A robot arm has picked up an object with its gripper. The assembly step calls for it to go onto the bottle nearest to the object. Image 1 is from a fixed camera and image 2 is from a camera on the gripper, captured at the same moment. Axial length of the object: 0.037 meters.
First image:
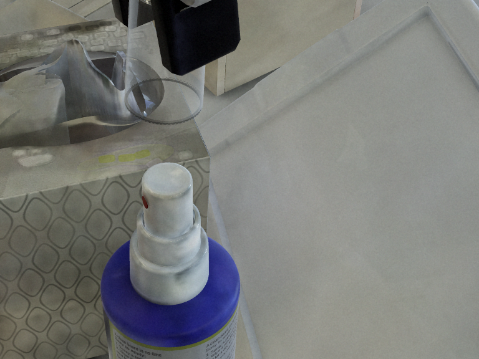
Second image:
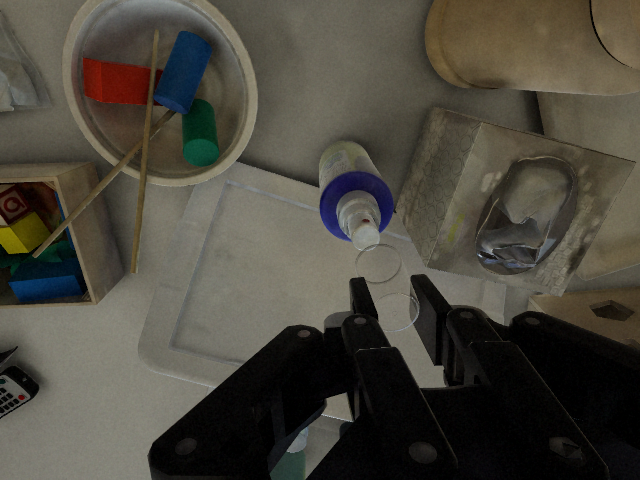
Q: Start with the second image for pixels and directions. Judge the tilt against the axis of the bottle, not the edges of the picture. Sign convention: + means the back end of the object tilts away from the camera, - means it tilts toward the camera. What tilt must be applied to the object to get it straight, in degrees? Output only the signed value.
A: -6

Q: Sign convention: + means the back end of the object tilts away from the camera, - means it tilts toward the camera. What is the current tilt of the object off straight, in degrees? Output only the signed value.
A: +6

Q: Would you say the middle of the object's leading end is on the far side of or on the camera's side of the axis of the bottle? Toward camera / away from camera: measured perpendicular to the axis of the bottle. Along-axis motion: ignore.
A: Far side

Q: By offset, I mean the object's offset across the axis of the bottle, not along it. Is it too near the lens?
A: No

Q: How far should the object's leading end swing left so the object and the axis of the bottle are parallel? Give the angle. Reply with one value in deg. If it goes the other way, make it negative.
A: 0

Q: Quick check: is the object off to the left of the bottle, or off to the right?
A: It's off to the right.
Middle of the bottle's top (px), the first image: (167, 178)
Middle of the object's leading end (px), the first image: (163, 101)
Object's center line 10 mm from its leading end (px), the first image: (165, 72)
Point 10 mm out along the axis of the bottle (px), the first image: (166, 156)
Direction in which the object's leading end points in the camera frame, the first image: [-0.10, 0.75, 0.65]
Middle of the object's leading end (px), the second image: (378, 264)
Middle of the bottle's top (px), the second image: (365, 238)
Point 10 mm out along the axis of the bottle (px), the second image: (368, 245)
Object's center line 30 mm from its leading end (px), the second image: (391, 302)
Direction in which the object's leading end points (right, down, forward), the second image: [-0.04, -0.48, 0.88]
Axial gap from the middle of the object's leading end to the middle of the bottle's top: 29.6 mm
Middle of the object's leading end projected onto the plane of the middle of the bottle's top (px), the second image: (370, 240)
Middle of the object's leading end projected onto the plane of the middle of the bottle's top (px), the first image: (166, 172)

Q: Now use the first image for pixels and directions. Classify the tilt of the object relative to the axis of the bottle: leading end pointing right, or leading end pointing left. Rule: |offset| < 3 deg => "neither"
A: Left
